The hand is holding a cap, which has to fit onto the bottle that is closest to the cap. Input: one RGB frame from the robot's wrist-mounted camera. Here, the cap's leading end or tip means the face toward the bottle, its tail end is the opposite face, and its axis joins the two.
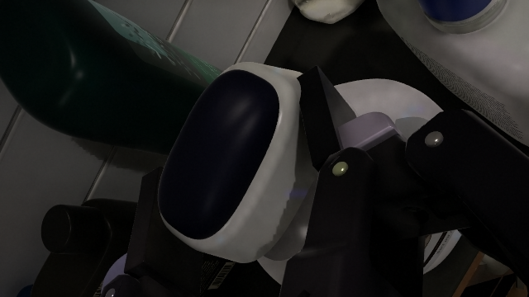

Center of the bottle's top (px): (297, 175)
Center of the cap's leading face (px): (264, 166)
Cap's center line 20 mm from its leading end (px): (230, 157)
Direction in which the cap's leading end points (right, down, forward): [0.45, 0.14, 0.88]
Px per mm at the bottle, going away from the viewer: 2.6
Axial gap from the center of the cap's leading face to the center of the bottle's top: 2.64 cm
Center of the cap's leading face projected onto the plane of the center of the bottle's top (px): (302, 176)
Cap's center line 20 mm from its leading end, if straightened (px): (227, 155)
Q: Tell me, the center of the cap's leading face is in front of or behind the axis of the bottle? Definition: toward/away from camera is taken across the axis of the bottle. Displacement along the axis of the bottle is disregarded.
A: In front
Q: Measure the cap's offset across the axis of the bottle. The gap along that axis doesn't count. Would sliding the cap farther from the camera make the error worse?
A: No
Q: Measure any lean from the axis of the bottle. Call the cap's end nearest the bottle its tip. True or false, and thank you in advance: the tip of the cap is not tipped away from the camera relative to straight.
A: False
